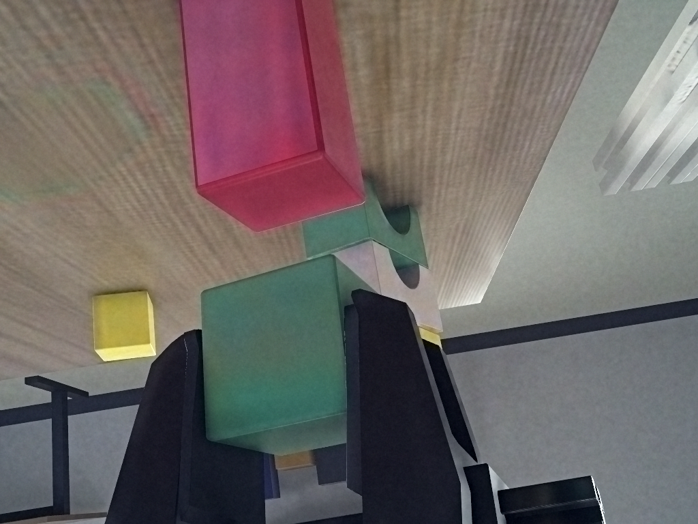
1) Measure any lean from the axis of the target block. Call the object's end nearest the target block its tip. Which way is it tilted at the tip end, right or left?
right
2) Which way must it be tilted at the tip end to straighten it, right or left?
left
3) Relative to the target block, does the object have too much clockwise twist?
No.
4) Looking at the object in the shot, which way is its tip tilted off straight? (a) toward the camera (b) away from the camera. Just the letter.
b
